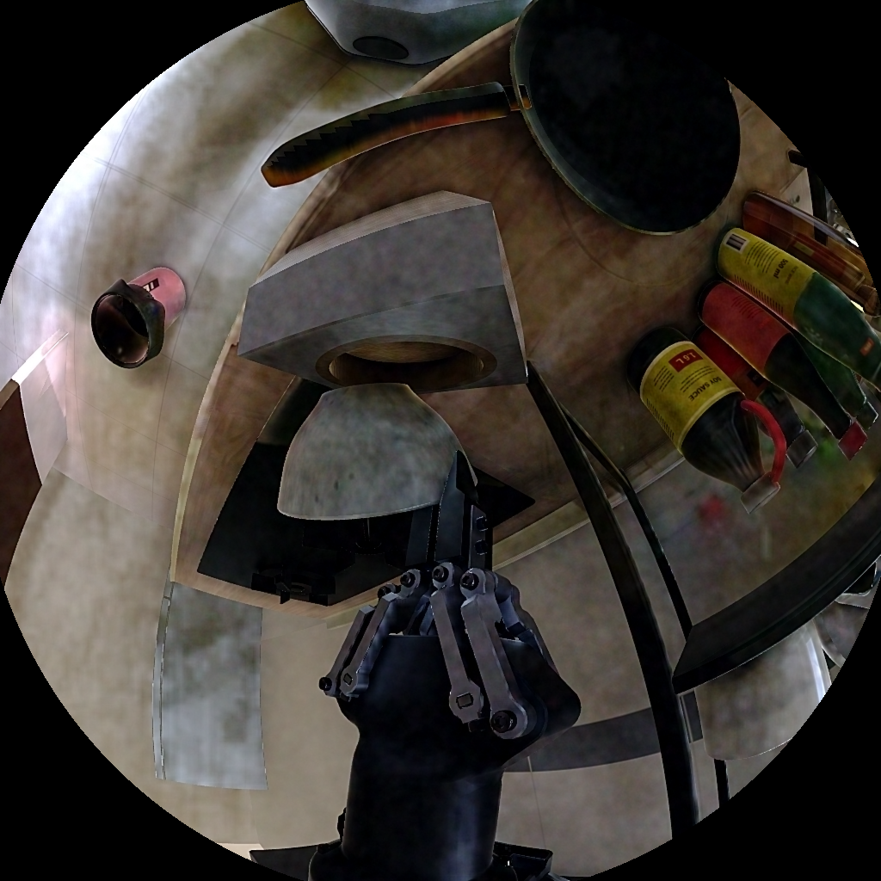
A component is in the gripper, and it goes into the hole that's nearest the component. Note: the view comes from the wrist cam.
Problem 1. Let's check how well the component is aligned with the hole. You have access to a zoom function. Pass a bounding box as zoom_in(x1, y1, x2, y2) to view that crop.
zoom_in(140, 150, 600, 610)
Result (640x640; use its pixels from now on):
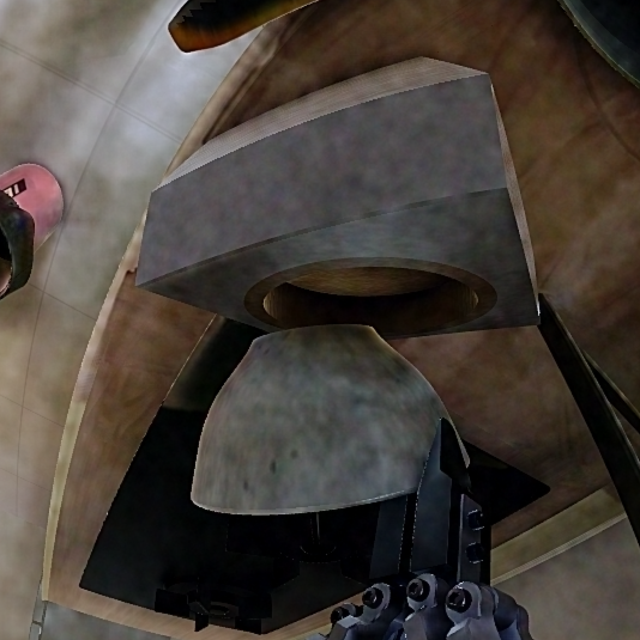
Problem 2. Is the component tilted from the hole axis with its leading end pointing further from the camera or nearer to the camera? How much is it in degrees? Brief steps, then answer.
If it were straight, the component would be seen about 76° from end-on
It's seen about 82° from end-on
Its rear end leans 82 - 76 = 6° further from the camera, so its leading end points nearer to the camera
Final answer: nearer, 6 degrees
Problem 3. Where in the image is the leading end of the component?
[313, 336]
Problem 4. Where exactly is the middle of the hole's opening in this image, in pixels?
[370, 307]
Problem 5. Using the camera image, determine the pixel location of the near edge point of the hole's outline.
[379, 266]
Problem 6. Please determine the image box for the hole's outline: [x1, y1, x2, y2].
[263, 267, 477, 333]
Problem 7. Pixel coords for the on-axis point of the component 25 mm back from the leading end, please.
[319, 397]
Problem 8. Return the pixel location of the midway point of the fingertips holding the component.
[441, 417]
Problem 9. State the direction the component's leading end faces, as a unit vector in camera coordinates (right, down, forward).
[-0.12, -0.99, -0.03]
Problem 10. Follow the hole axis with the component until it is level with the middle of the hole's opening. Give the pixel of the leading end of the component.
[313, 307]
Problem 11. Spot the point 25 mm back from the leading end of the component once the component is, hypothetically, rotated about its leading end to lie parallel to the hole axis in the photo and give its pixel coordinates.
[313, 398]
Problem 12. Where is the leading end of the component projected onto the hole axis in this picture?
[371, 335]
